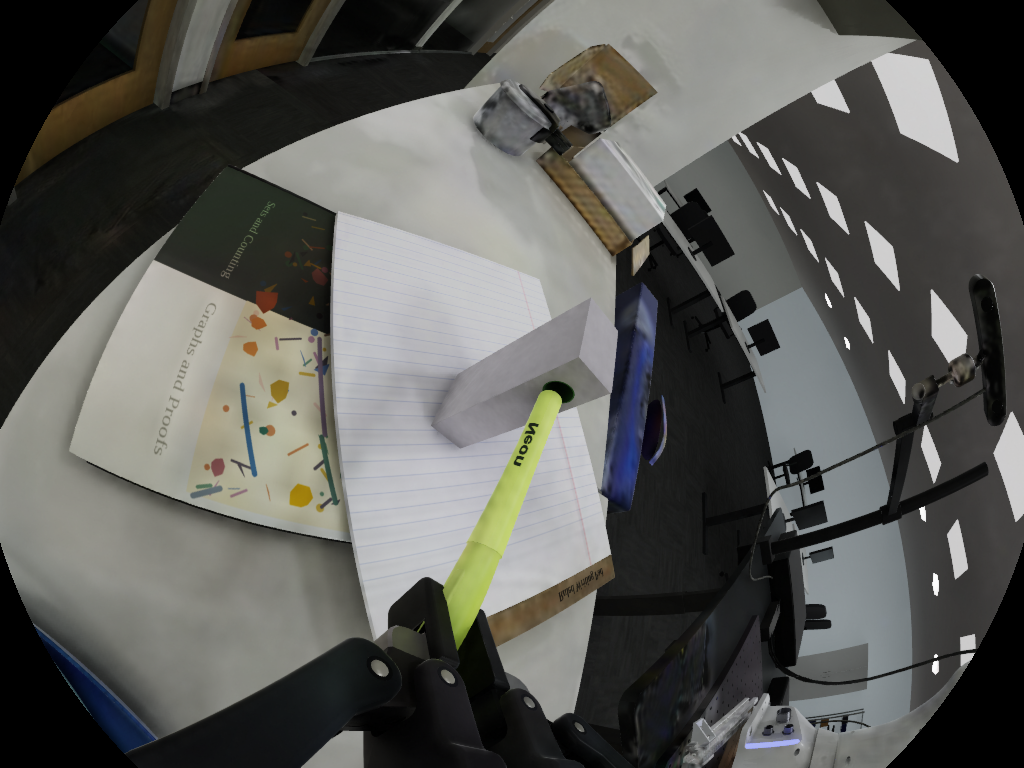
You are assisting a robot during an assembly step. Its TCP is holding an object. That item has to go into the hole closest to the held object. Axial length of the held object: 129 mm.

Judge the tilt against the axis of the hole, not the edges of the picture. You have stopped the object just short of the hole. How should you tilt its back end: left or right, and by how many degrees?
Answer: Right, 6°
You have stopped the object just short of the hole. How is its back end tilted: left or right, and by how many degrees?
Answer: Left, 6°
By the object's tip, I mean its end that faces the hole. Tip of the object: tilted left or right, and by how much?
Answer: Right by 6°
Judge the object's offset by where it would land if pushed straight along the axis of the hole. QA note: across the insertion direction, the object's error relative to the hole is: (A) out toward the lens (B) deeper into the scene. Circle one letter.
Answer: B
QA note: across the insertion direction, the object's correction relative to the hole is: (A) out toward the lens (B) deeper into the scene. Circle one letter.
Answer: A
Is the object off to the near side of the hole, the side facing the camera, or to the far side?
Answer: far
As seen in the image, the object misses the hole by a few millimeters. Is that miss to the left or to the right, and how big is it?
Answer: To the left, 2 mm
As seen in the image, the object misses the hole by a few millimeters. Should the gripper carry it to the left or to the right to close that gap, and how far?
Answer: To the right, 2 mm
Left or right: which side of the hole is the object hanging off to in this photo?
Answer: left
